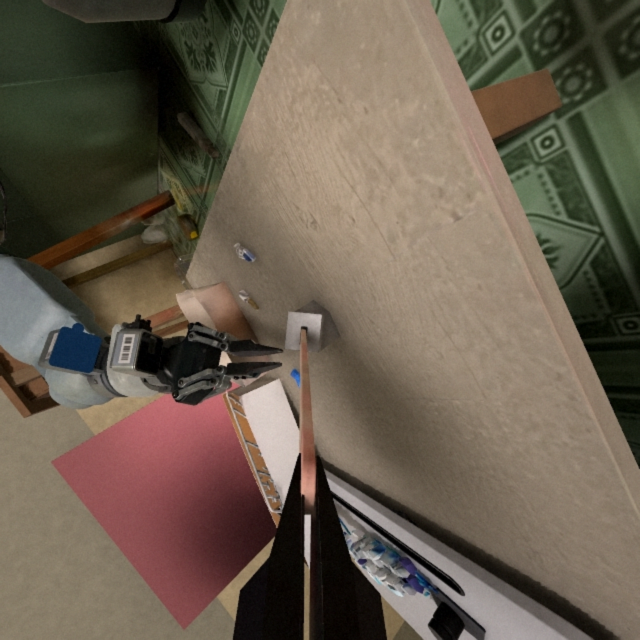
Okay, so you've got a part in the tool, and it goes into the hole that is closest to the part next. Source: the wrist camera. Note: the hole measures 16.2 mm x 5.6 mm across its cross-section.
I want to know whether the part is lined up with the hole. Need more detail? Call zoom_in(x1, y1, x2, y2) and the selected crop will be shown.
zoom_in(240, 290, 340, 390)
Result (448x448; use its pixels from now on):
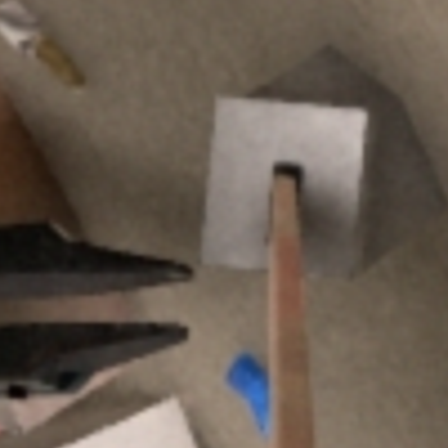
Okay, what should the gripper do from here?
Tilt the part's tail end 8° left and 13° up in the image, pivoting on its leading end. Then push it straight in.
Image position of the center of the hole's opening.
(284, 205)
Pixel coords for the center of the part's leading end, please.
(282, 207)
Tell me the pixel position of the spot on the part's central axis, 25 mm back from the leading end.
(283, 241)
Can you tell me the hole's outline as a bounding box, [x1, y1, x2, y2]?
[265, 161, 303, 250]
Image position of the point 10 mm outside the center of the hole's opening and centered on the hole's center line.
(277, 205)
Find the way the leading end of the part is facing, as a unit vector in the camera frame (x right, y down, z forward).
[-0.06, -0.17, 0.98]
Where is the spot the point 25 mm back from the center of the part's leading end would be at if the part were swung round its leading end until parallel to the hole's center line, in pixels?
(263, 208)
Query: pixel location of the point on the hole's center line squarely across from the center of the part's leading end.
(282, 205)
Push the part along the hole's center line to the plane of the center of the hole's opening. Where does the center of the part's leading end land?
(284, 207)
